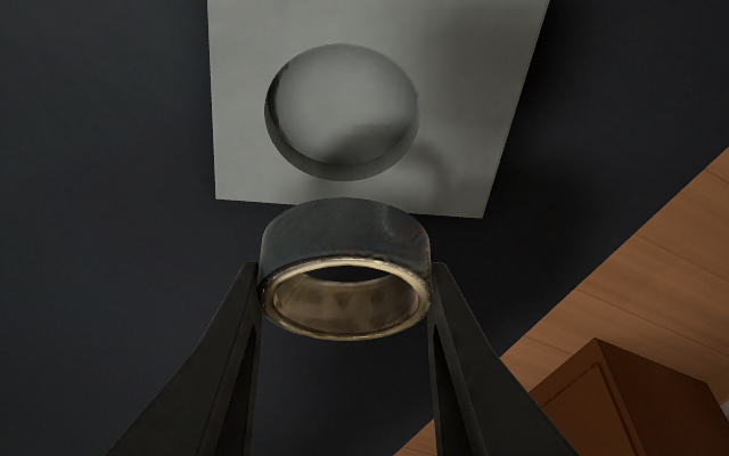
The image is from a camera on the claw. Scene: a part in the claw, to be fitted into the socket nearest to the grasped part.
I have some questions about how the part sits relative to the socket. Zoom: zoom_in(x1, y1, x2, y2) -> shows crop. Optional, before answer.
zoom_in(130, 0, 540, 410)
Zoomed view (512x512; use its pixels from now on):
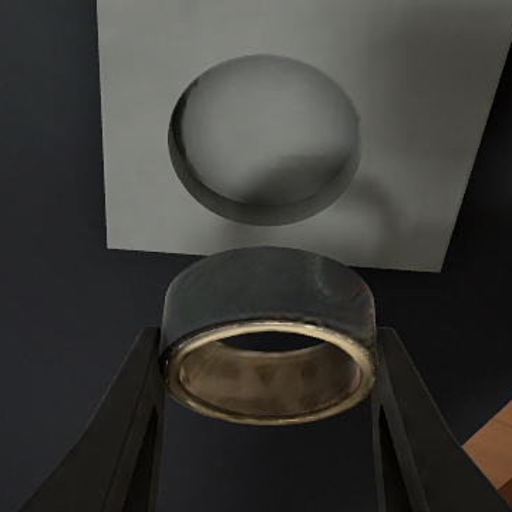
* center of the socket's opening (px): (265, 147)
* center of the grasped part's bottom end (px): (270, 310)
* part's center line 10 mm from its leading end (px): (269, 350)
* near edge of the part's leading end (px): (268, 245)
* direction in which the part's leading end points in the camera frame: [-0.01, -0.81, 0.58]
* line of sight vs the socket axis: 29 degrees
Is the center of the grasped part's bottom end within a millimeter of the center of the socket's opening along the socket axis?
no
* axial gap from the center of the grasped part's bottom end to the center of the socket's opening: 40.3 mm
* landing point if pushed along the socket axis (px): (268, 207)
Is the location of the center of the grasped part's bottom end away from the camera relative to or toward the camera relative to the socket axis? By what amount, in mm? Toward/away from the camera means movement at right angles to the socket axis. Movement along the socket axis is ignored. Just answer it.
17.5 mm away
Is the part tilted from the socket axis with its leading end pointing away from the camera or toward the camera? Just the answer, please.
toward
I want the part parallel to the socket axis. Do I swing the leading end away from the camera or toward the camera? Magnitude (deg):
15 degrees away
